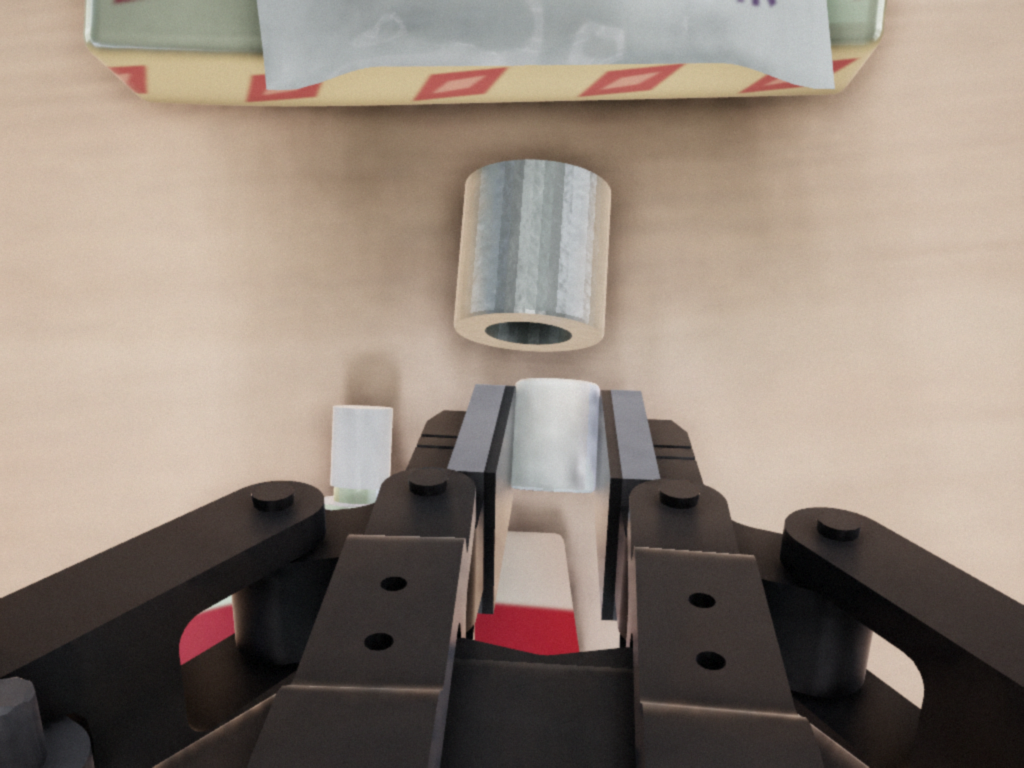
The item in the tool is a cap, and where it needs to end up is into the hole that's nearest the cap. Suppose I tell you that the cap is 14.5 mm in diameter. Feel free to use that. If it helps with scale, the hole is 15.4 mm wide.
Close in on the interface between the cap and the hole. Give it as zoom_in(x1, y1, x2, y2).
zoom_in(420, 280, 680, 540)
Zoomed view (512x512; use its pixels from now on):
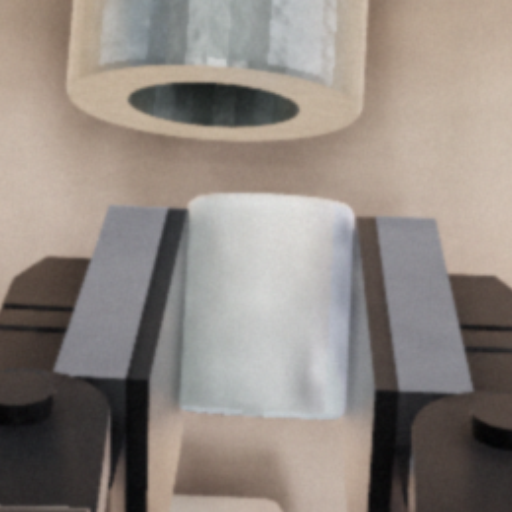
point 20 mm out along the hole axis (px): x=198, y=325
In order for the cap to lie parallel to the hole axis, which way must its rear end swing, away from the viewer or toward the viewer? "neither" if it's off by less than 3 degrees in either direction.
toward
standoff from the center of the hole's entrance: 9.1 mm
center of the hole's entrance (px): x=213, y=105
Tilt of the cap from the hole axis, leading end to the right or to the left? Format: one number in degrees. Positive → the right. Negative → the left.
-1
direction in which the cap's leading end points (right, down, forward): [0.05, -0.99, 0.09]
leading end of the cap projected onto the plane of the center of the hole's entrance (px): x=277, y=101
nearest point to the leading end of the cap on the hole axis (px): x=207, y=204
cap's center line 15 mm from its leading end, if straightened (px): x=261, y=372
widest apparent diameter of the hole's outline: 173 px
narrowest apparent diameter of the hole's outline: 44 px
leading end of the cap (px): x=271, y=201
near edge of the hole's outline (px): x=213, y=82
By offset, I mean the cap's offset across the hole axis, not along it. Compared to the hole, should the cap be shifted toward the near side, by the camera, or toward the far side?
Toward the far side, 3.0 mm.
